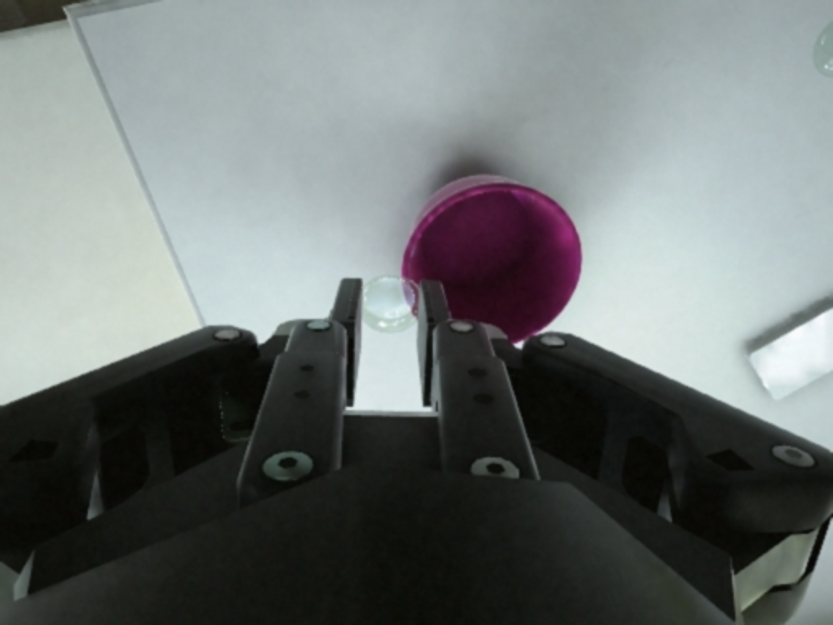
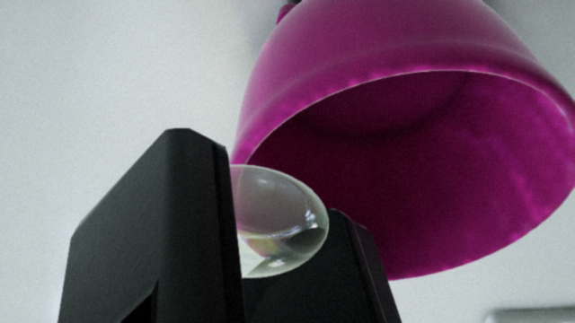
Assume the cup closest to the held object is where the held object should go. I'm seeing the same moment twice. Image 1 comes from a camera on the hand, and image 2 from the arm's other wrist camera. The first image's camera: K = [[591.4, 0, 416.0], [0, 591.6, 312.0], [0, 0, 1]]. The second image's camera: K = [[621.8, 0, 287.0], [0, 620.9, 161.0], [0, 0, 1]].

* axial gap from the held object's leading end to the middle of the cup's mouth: 15.5 mm
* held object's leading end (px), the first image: (390, 298)
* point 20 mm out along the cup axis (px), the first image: (507, 304)
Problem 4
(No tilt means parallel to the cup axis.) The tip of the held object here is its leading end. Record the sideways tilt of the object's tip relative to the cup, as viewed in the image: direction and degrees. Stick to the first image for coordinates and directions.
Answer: Right, 5°
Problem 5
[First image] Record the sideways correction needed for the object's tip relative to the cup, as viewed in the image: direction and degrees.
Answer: Left, 5°
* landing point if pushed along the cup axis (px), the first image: (387, 275)
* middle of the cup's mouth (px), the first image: (492, 273)
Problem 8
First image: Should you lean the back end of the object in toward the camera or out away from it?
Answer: toward
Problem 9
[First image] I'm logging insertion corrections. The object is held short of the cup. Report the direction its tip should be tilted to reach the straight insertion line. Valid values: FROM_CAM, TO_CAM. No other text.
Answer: FROM_CAM
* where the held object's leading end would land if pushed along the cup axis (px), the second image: (241, 109)
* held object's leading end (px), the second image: (245, 203)
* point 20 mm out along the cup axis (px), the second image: (431, 309)
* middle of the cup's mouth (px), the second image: (404, 196)
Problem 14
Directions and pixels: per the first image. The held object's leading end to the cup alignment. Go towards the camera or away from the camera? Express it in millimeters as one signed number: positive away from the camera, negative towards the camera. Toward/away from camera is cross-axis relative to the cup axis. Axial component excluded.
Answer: 10.3
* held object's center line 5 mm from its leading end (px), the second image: (242, 240)
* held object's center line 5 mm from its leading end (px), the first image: (390, 308)
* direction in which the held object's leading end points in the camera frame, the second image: [0.04, -0.79, 0.61]
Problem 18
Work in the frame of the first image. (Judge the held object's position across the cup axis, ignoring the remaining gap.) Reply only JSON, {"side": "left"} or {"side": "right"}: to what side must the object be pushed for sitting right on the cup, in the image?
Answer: {"side": "right"}
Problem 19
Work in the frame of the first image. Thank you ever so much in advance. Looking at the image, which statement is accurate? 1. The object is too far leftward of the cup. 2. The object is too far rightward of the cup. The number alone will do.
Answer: 1
